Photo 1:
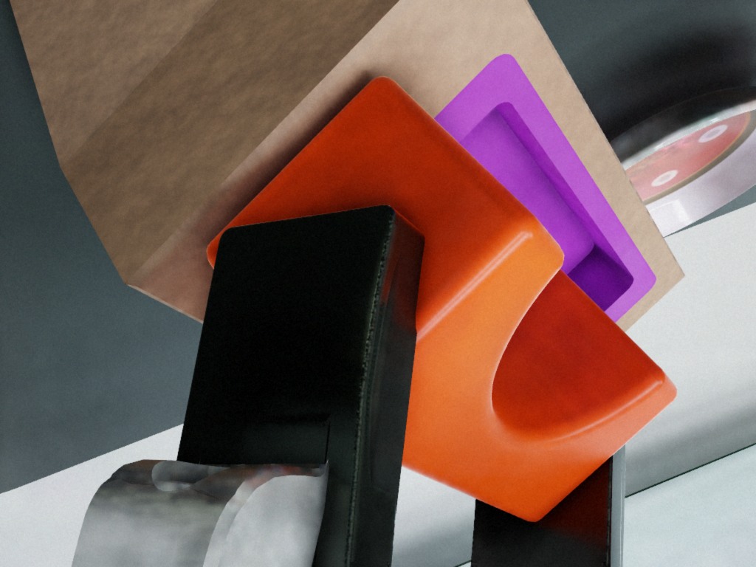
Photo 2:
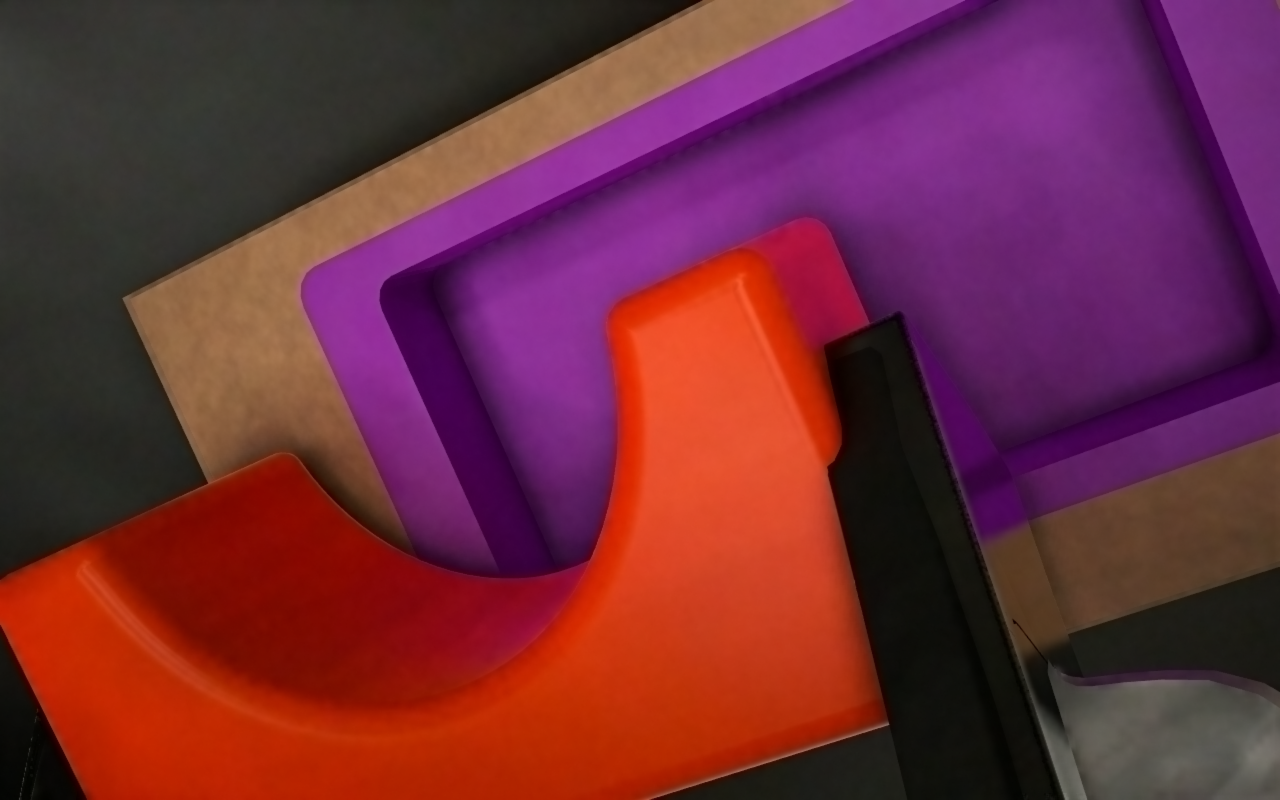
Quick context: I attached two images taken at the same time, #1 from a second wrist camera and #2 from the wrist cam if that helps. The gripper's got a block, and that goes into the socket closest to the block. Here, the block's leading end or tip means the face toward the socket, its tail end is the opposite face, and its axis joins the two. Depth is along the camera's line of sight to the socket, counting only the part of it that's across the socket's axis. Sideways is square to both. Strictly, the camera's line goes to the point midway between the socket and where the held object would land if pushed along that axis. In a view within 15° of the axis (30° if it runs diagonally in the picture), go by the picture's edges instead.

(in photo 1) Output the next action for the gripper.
Shift the block 8.3 mm right and 24.3 mm farther from the camera. Then slide it straight in.
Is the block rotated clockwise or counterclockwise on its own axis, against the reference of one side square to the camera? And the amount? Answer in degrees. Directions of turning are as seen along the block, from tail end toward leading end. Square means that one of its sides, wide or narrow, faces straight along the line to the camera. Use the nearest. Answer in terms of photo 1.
counterclockwise, 6°
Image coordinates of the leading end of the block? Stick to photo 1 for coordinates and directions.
[409, 261]
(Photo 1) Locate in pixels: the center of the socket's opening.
[504, 281]
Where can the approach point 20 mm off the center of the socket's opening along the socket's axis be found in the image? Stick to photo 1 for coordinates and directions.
[584, 364]
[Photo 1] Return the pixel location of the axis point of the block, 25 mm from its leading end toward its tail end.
[515, 385]
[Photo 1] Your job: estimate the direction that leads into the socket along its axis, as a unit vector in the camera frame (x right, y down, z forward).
[-0.51, -0.62, 0.60]
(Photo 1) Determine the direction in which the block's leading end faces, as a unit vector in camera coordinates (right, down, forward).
[-0.50, -0.63, 0.60]
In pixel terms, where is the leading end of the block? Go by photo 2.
[562, 517]
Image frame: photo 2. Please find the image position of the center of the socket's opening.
[800, 324]
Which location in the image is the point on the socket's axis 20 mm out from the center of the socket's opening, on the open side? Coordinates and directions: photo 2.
[753, 363]
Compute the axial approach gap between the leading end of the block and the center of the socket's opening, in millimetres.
2.0 mm
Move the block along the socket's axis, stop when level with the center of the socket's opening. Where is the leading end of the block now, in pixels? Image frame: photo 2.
[569, 511]
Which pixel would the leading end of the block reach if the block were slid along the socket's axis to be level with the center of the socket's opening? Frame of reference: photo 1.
[401, 252]
